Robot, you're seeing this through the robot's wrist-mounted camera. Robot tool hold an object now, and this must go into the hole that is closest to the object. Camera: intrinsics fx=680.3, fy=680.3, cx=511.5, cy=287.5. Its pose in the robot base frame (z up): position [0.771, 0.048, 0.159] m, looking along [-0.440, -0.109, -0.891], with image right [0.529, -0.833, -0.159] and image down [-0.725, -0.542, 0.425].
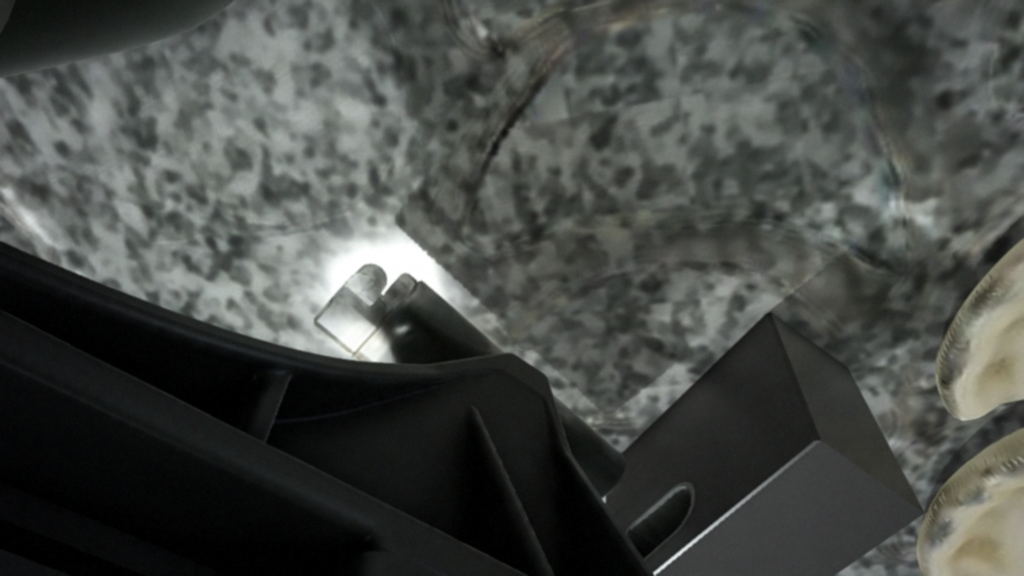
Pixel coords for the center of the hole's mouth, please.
(654, 527)
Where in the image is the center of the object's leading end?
(594, 491)
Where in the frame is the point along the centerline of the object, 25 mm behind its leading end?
(520, 429)
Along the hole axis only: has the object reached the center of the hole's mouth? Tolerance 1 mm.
no
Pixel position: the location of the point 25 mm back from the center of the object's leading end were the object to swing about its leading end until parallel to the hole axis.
(511, 437)
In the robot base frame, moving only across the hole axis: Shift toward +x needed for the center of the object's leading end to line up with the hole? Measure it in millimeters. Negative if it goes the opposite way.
9.5
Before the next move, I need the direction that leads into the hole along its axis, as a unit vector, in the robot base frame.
[-0.03, -1.00, 0.00]
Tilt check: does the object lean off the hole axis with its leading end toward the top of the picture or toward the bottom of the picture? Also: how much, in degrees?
5.9° down
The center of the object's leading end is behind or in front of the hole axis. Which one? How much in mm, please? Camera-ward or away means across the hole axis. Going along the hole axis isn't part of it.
15.1 mm behind
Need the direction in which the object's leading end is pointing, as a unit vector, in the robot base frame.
[-0.17, -0.99, -0.01]
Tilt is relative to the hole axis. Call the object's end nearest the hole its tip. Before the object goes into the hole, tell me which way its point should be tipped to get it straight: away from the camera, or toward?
Toward
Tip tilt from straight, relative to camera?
5.5° away from the camera.
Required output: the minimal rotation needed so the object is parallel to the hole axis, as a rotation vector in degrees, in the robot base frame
[-1, 0, 8]
